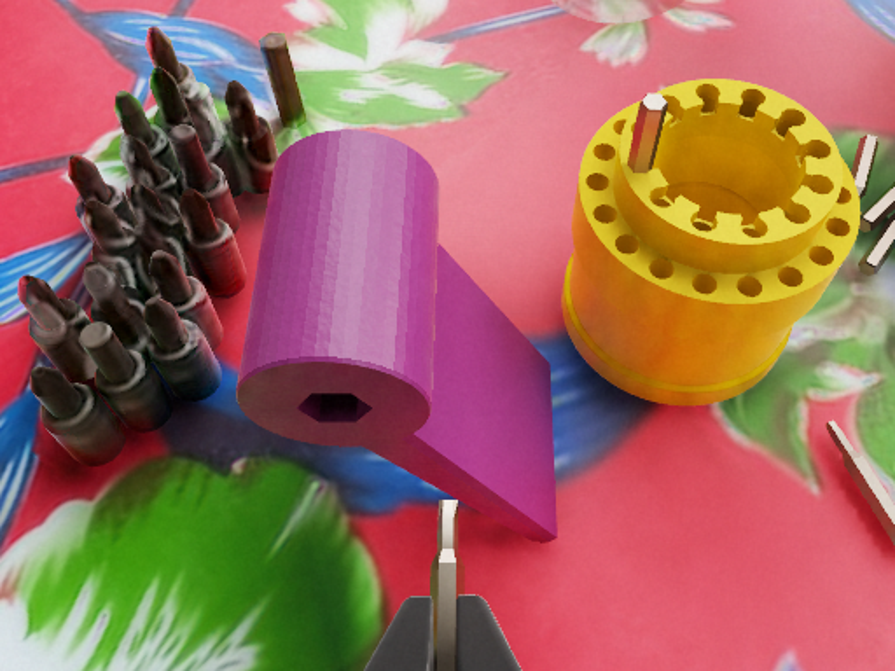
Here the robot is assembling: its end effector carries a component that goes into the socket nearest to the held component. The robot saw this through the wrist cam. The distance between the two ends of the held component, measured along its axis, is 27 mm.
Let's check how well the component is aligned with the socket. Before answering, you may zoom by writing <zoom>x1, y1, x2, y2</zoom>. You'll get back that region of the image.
<zoom>260, 181, 750, 671</zoom>
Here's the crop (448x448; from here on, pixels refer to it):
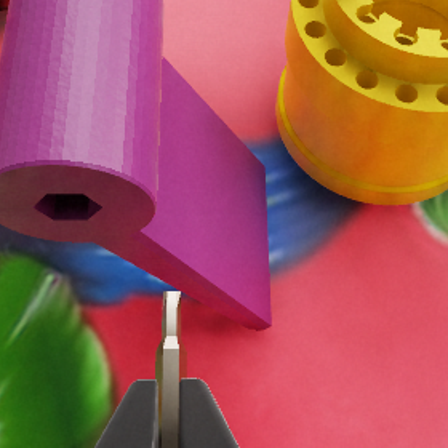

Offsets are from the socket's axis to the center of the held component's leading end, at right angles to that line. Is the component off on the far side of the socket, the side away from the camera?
Yes

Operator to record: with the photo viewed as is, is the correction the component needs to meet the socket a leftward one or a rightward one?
Leftward

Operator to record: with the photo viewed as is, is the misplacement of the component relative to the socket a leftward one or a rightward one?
Rightward
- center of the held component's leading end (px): (172, 291)
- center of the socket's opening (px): (67, 207)
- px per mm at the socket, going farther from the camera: 2.9
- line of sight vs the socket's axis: 64°
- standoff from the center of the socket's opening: 10.4 mm
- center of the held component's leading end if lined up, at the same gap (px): (61, 273)
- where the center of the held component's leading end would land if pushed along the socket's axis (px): (173, 228)
